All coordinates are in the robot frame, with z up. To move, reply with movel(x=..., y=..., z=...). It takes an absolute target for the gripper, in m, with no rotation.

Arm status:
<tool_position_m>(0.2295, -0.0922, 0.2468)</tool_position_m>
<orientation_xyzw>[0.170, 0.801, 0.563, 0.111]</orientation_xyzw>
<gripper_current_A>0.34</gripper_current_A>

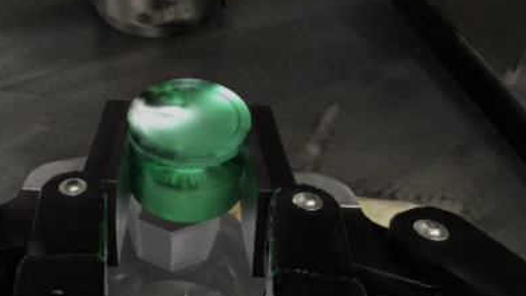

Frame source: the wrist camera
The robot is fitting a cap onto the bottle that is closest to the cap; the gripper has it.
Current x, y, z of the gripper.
(0.2295, -0.0922, 0.2468)
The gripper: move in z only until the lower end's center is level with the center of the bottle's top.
movel(x=0.2295, y=-0.0922, z=0.2419)
